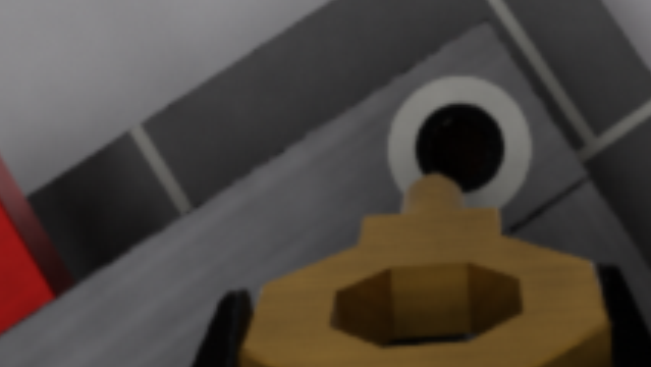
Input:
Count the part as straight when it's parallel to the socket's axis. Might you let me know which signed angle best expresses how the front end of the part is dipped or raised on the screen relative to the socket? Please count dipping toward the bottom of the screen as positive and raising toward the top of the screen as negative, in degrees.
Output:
-20°
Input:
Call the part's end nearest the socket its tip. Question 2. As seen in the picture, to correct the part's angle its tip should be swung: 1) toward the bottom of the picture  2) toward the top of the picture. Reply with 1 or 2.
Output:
1
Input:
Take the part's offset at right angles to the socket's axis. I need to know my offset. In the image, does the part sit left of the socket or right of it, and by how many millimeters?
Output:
Left of it, 2.7 mm
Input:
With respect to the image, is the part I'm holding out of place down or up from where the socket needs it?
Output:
down
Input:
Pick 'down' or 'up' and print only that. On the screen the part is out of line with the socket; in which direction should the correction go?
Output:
up
